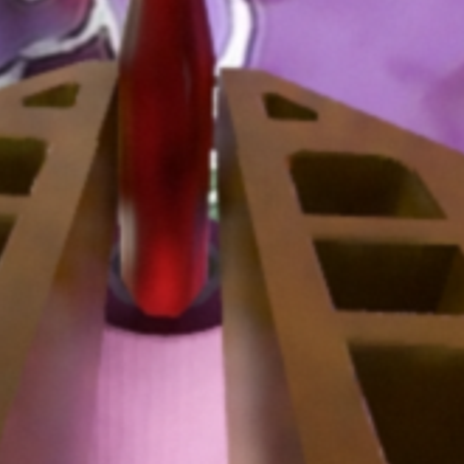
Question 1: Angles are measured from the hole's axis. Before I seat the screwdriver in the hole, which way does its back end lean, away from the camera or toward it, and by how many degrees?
Toward the camera, by 11.1 degrees.

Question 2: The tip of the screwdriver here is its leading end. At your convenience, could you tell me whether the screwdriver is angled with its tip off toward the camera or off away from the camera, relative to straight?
Away

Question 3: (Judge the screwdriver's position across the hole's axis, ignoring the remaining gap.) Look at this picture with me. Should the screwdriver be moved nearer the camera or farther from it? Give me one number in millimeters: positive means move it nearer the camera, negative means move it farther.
-9.5 mm

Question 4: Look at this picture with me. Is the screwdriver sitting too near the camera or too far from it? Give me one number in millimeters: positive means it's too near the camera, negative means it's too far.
+9.5 mm
